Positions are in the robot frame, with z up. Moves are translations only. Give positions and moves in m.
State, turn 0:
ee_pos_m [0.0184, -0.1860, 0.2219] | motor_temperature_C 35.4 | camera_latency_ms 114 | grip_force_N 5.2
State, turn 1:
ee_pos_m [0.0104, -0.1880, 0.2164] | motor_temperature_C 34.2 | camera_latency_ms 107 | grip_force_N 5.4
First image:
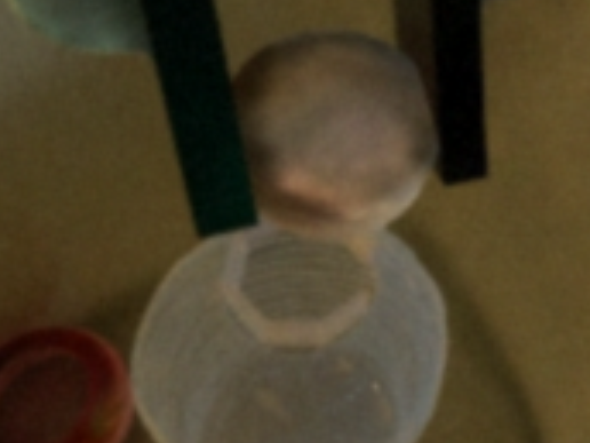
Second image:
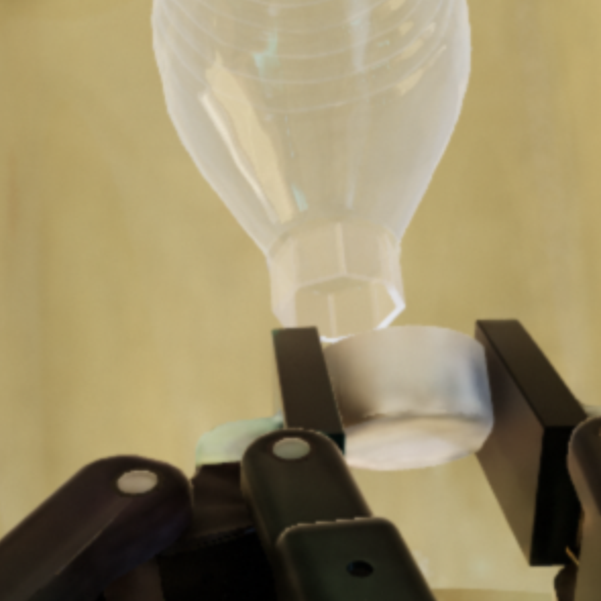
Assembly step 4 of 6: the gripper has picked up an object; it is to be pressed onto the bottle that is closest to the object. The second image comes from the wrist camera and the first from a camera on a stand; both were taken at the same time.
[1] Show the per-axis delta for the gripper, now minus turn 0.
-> [-0.0080, -0.0020, -0.0055]
